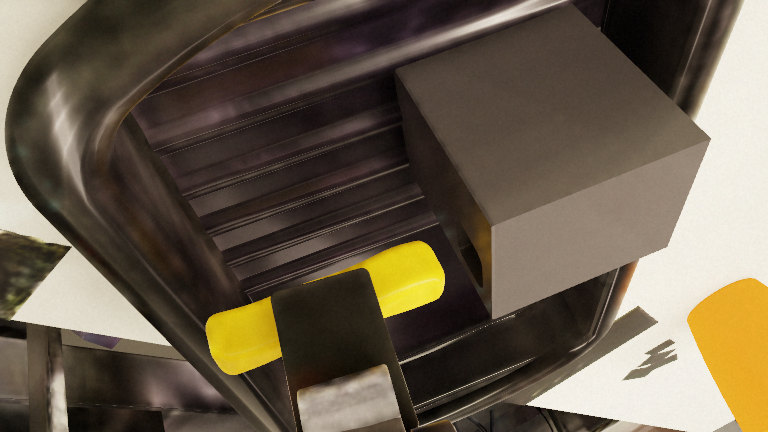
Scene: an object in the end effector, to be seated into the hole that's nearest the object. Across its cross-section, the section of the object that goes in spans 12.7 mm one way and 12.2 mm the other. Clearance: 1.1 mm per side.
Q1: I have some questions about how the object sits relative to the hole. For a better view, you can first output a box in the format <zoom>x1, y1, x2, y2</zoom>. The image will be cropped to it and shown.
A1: <zoom>320, 170, 520, 370</zoom>
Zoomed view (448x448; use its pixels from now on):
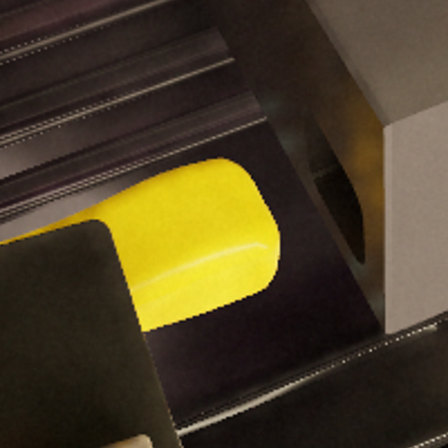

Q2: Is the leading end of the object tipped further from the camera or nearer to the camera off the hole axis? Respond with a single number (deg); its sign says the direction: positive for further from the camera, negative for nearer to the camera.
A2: 4

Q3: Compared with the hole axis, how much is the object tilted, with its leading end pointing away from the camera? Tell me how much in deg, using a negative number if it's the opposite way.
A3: 4

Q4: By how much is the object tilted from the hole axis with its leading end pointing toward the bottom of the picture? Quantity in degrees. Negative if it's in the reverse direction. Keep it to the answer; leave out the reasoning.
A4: 1
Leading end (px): x=265, y=215

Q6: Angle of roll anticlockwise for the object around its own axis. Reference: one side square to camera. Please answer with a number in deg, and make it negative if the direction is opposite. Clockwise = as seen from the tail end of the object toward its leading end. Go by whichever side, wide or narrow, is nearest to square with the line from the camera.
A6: 25
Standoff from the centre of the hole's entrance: 8.3 mm
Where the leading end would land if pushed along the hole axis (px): x=339, y=185

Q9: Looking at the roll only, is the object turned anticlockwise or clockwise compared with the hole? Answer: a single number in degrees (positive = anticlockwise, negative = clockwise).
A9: -6
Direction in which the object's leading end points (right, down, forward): [0.93, -0.33, 0.16]
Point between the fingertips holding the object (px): x=13, y=299
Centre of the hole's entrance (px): x=334, y=187

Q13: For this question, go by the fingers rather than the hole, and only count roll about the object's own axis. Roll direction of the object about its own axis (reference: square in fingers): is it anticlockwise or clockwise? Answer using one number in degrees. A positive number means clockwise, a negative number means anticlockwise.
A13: 6

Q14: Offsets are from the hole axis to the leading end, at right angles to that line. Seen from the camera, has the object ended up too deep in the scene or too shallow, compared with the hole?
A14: Too shallow
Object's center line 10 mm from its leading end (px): x=175, y=249
